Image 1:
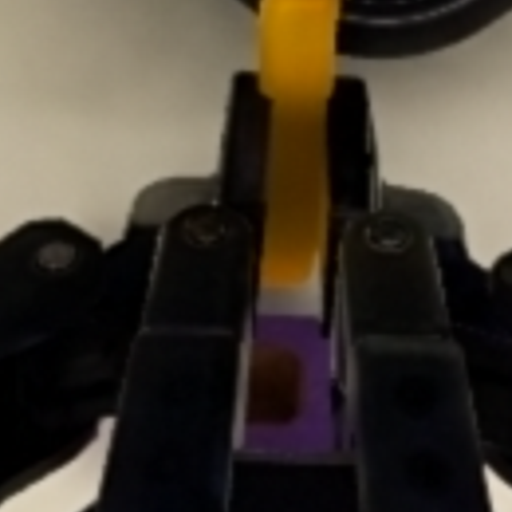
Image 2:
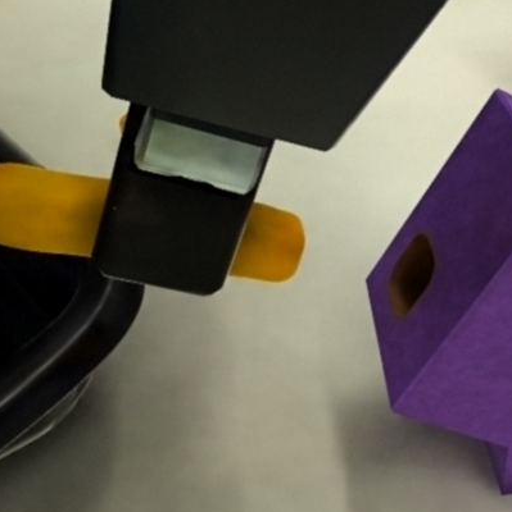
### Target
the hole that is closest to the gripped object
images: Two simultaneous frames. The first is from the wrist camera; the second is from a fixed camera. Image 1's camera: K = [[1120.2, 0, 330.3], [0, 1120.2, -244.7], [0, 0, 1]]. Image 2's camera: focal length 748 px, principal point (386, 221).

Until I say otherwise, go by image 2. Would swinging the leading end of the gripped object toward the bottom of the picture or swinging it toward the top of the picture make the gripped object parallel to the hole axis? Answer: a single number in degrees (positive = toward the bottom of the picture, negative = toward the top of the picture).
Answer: 12
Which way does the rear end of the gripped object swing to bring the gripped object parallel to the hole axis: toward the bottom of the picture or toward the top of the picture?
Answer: up
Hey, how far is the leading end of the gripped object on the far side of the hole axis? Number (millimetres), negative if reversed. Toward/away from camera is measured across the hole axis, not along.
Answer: 4.1
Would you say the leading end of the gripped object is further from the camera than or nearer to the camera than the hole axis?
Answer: further
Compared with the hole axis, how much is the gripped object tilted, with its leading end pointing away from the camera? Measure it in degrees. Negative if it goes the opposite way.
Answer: -8
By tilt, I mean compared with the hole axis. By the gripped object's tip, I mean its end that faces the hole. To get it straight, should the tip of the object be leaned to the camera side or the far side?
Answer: Lean it 8° to the far side.
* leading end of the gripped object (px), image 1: (279, 274)
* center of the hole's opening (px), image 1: (259, 383)
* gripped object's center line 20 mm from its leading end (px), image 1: (288, 163)
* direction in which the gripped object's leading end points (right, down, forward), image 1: [-0.08, 0.98, 0.16]
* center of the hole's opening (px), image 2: (411, 274)
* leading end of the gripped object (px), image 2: (301, 249)
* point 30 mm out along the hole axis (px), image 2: (265, 218)
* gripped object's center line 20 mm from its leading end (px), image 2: (190, 231)
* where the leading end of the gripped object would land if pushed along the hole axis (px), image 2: (397, 285)
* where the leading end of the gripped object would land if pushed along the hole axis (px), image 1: (272, 360)
